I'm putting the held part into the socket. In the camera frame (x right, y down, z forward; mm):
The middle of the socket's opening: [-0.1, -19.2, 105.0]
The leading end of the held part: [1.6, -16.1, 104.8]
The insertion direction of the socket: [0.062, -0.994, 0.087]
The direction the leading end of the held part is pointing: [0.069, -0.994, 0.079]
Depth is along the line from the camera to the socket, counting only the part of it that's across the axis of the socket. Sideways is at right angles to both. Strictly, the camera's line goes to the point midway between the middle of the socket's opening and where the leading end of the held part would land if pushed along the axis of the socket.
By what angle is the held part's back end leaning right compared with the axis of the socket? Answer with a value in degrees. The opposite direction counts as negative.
0

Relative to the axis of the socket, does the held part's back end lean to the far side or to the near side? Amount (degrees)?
0°

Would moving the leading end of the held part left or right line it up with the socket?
left
